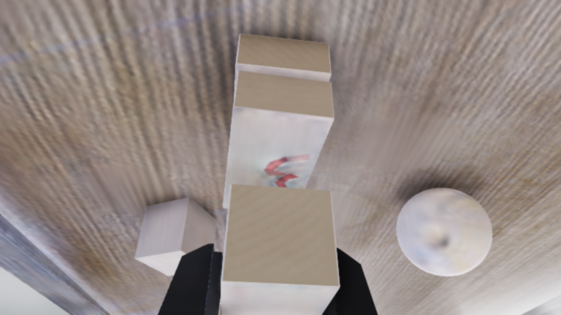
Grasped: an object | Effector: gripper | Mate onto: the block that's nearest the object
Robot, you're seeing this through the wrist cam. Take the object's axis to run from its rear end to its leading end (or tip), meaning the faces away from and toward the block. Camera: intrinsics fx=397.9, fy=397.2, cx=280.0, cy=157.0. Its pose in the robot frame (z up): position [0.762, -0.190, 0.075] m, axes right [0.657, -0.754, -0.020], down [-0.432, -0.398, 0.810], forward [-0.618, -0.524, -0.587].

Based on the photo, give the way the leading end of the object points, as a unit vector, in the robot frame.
[-0.04, -0.01, -1.00]
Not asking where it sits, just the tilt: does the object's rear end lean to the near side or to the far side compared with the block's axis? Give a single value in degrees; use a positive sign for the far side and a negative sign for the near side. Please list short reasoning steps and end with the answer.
If it were straight, the object would be seen about 65° from end-on
It's seen about 63° from end-on
Its rear end leans 65 - 63 = 2° to the near side, so its leading end points to the far side
Answer: -2
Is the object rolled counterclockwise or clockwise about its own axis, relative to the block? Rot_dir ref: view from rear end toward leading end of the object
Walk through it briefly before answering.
Across its leading end, its midline runs from (228, 232) to (312, 236)
Matched to the block, that would run from (228, 231) to (312, 237)
So it's rolled about 2° counterclockwise
Answer: Counterclockwise
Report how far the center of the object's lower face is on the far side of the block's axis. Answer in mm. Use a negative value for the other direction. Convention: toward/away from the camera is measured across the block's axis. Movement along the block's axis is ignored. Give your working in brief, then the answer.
Leading end at (270, 234), block at (268, 171)
Gap along the axis ≈ 16.1 mm
Pushed straight on, it lands at (272, 194)
Its miss has a component of 22.8 px to the far side
Scale that way ≈ 1.49 px/mm
Offset = 22.8 / 1.49 = 15.3 mm
Answer: 15.3
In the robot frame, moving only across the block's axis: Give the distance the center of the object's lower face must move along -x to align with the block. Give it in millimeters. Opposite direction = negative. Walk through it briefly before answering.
Move right ≈ -1.9 mm, along [0.62, -0.78, 0.00]
Move to the far side ≈ -15.3 mm, along [-0.78, -0.62, 0.00]
x: -1.9 × 0.62 + -15.3 × -0.78 = 10.8 mm
Answer: -10.8
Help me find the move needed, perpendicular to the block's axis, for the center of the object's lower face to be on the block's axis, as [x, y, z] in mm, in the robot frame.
[10.8, 11.0, 0.0]
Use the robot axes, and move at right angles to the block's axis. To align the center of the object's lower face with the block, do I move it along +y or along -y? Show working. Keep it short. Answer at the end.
Move right ≈ -1.9 mm, along [0.62, -0.78, 0.00]
Move to the far side ≈ -15.3 mm, along [-0.78, -0.62, 0.00]
y: -1.9 × -0.78 + -15.3 × -0.62 = 11.0 mm
Answer: +y
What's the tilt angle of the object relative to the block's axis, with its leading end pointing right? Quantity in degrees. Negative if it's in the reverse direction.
-1
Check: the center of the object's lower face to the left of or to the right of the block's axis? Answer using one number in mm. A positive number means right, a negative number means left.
1.9
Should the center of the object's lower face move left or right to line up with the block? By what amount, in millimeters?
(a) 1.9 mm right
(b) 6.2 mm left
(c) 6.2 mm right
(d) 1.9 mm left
d
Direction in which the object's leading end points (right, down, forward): [0.00, -0.79, 0.61]
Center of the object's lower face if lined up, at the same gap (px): (266, 213)
